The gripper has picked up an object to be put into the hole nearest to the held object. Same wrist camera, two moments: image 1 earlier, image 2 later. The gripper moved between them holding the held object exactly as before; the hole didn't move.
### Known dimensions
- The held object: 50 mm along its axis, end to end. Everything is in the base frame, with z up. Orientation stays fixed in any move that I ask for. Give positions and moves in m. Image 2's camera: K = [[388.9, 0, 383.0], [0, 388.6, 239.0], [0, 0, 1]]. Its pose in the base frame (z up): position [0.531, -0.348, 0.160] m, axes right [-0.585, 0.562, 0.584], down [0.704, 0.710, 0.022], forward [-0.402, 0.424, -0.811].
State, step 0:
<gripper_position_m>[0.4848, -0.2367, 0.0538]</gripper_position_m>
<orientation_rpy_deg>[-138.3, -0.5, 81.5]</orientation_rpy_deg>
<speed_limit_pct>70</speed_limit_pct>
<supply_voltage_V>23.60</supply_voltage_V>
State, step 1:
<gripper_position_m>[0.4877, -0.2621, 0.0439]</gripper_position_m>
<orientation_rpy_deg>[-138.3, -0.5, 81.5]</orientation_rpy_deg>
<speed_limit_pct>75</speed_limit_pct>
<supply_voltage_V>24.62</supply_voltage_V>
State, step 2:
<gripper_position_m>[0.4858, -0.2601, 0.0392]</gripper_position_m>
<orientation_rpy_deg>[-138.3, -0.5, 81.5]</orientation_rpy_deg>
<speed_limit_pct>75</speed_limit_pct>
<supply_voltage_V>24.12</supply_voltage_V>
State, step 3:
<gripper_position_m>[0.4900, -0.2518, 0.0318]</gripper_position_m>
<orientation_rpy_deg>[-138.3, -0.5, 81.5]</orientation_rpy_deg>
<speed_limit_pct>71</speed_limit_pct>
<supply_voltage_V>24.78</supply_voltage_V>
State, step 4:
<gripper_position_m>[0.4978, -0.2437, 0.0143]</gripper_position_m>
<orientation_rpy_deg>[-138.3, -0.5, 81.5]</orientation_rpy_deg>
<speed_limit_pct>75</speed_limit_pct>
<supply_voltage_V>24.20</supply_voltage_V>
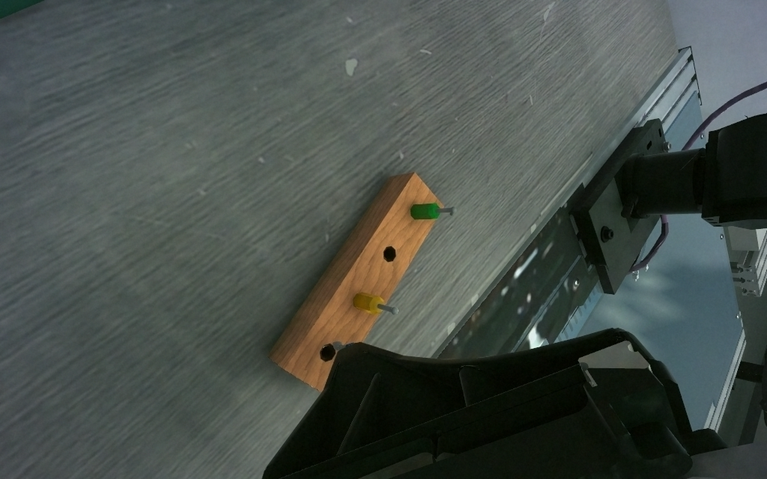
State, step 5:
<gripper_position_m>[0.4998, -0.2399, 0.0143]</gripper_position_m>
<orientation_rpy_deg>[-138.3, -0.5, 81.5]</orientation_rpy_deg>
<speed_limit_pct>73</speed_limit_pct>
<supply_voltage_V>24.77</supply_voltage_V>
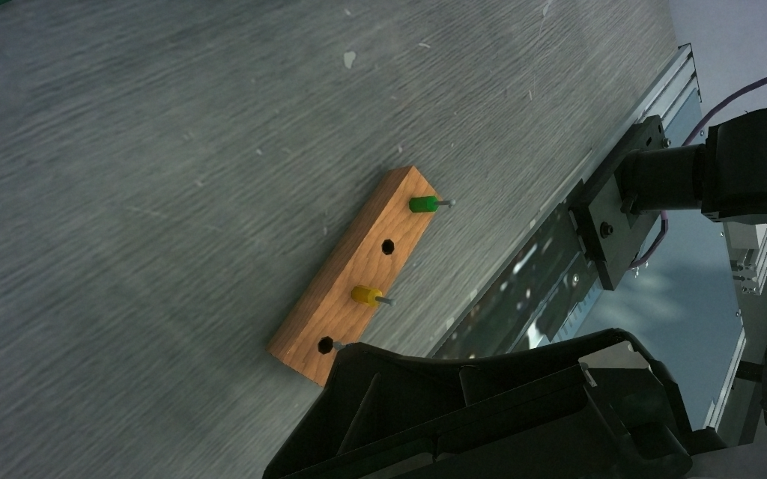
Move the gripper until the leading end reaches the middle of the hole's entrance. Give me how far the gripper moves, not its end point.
[0.0027, 0.0002, -0.0054]
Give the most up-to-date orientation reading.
[-138.3, -0.5, 81.5]
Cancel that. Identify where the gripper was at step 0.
[0.4848, -0.2367, 0.0538]
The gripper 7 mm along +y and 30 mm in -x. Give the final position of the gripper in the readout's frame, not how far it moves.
[0.4698, -0.2329, 0.0143]
